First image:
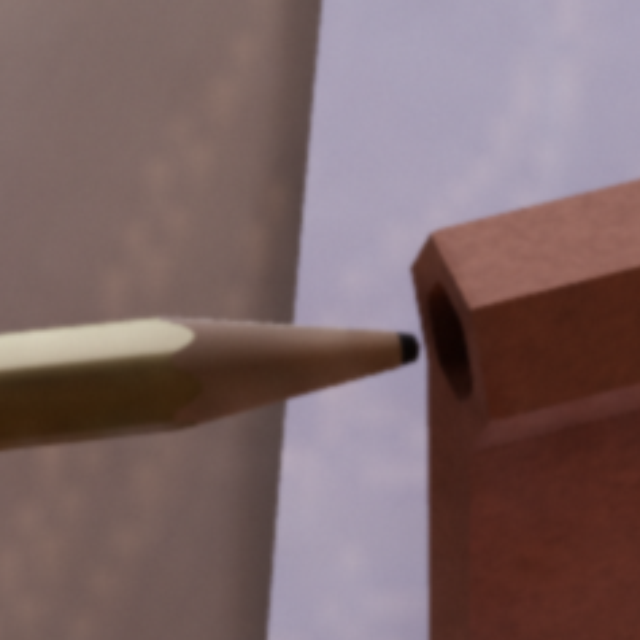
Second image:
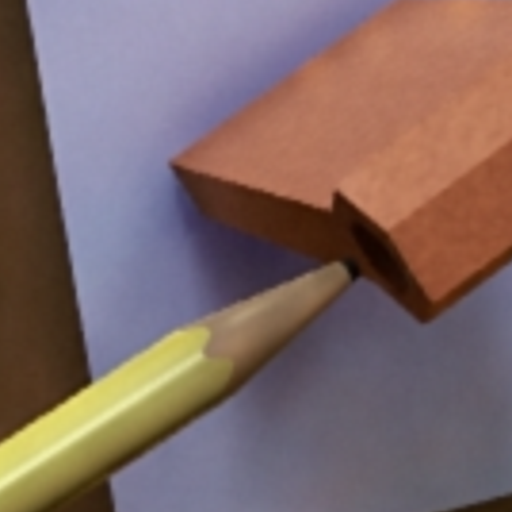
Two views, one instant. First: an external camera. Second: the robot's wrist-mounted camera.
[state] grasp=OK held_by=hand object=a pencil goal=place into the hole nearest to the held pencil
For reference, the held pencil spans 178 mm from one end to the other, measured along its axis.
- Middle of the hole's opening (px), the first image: (450, 343)
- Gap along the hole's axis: 2 mm
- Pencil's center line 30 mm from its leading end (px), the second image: (77, 446)
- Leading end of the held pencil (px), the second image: (358, 263)
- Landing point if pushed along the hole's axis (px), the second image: (374, 251)
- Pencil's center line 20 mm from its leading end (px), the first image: (121, 379)
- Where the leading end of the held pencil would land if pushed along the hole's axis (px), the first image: (447, 340)
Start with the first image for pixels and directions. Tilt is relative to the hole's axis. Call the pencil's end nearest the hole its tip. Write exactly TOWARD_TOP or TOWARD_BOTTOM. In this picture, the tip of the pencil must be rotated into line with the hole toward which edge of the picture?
TOWARD_TOP
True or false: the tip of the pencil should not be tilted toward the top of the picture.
False
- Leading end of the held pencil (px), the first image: (420, 346)
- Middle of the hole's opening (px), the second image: (379, 257)
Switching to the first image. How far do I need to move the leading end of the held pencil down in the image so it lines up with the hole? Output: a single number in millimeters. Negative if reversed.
0
